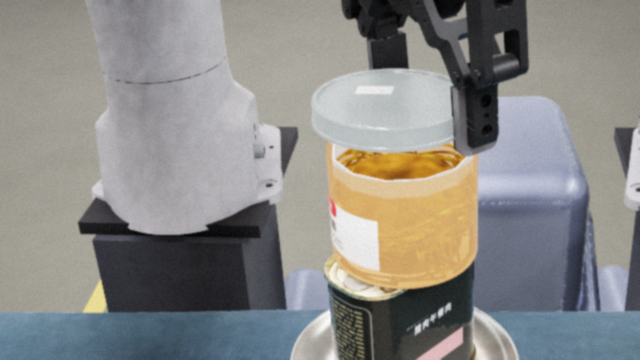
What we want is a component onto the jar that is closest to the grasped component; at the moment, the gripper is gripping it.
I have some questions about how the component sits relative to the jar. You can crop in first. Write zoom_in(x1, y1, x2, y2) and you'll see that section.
zoom_in(220, 10, 490, 280)
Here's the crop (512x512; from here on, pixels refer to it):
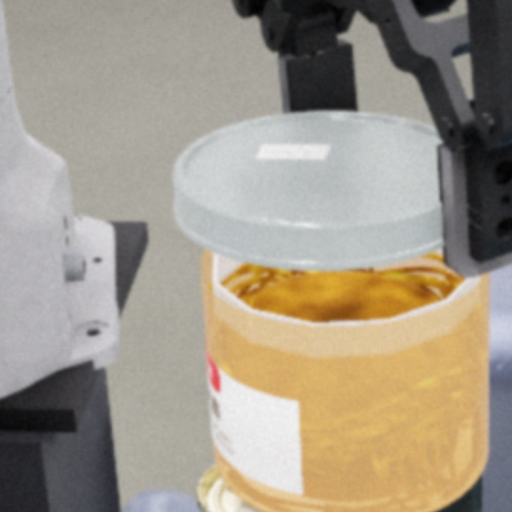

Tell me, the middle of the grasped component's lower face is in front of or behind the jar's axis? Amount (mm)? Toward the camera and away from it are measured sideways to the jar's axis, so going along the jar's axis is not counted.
3.0 mm in front

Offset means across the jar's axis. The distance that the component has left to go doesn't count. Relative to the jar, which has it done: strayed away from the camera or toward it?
toward

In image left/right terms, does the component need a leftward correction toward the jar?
No

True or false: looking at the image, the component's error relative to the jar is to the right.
False

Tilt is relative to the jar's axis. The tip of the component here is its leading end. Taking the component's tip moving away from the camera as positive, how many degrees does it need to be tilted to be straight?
2°

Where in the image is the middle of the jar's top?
(343, 260)

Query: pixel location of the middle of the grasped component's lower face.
(324, 205)

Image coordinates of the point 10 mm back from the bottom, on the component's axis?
(324, 172)

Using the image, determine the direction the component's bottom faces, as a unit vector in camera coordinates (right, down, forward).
[0.04, 0.89, 0.46]

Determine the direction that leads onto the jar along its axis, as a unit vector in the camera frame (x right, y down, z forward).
[0.07, 0.87, 0.48]

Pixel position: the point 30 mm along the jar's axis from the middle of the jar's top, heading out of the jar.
(341, 164)

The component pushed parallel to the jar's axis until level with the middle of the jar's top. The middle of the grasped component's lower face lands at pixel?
(326, 265)

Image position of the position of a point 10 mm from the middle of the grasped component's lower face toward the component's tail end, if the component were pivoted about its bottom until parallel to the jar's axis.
(323, 173)
